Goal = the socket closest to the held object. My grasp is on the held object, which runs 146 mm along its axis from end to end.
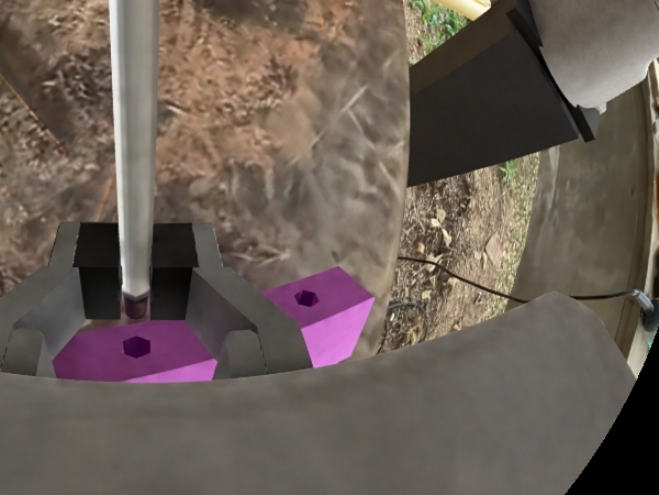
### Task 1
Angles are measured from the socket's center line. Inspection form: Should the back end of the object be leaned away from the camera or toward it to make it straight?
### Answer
The back end should be leaned 17.5° away from the camera.
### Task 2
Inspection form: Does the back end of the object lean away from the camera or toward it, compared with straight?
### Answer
The back end leans 17.5° toward the camera.
